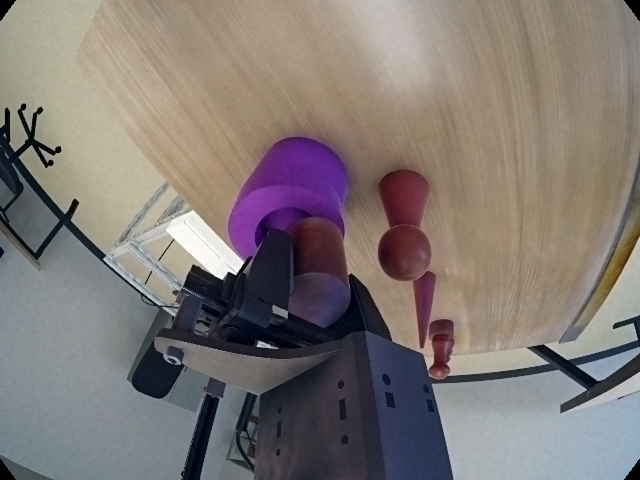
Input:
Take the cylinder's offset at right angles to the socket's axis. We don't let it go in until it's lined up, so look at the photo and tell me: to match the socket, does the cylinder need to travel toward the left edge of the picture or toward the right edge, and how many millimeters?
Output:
Toward the left edge, 13.0 mm

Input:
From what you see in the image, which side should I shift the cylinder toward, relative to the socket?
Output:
The left

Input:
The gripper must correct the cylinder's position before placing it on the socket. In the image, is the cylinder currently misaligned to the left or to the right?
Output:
To the right

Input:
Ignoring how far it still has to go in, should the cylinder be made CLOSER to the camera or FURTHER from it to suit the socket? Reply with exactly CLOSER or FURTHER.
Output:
FURTHER

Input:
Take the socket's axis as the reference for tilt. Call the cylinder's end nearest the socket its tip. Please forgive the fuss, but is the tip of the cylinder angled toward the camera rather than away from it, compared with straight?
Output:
No

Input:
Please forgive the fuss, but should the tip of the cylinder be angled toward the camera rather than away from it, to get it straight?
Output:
Yes
